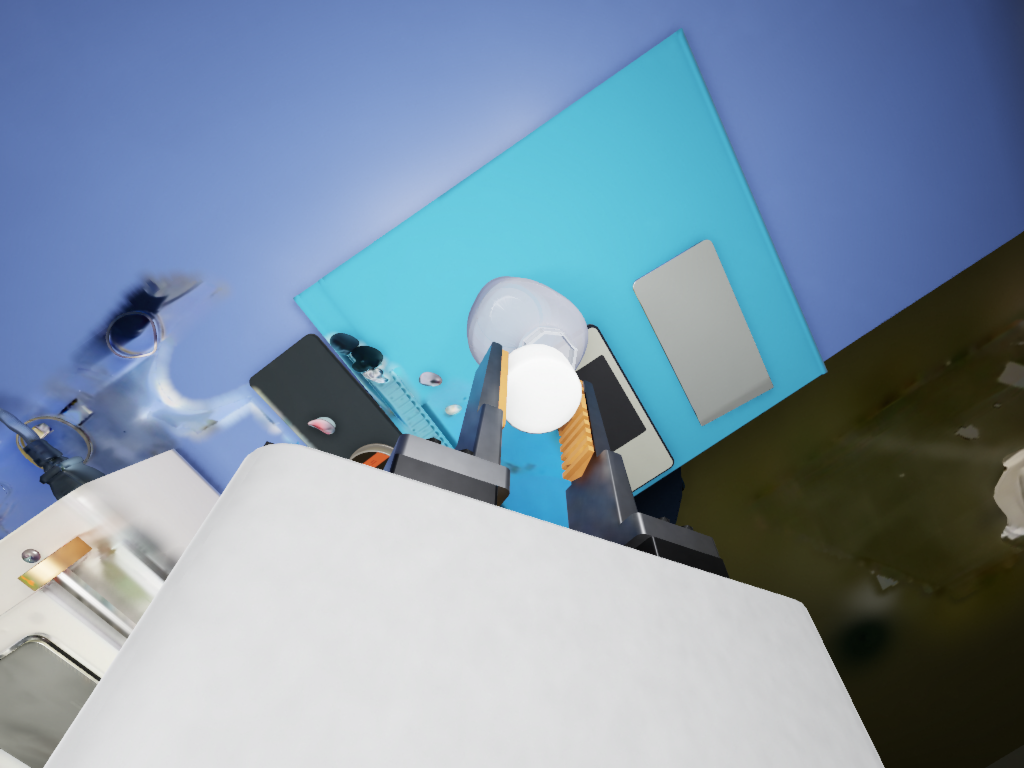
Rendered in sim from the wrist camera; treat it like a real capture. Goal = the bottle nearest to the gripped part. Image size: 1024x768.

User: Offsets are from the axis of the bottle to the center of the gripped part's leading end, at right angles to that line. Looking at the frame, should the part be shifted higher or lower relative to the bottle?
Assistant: Higher

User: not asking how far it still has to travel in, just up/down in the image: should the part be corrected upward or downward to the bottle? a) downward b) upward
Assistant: b
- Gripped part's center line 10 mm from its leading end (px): [538, 391]
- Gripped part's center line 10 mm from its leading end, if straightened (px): [538, 386]
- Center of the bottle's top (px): [550, 357]

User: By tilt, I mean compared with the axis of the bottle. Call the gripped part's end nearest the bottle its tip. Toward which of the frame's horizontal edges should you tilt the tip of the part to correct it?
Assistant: Toward the bottom edge

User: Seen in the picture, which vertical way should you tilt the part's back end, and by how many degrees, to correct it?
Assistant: Up, 10°
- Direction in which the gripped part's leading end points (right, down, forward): [-0.11, -0.41, 0.90]
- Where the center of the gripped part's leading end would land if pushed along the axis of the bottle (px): [524, 366]

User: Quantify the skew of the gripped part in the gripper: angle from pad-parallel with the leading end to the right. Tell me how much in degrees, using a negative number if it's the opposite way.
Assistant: 0
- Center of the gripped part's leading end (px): [533, 380]
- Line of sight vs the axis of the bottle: 17 degrees
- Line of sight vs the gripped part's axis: 26 degrees
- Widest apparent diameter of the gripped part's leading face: 78 px
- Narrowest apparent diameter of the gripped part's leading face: 70 px
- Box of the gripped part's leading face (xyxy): [494, 343, 572, 414]

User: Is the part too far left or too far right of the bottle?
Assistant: left
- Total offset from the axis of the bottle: 12.4 mm
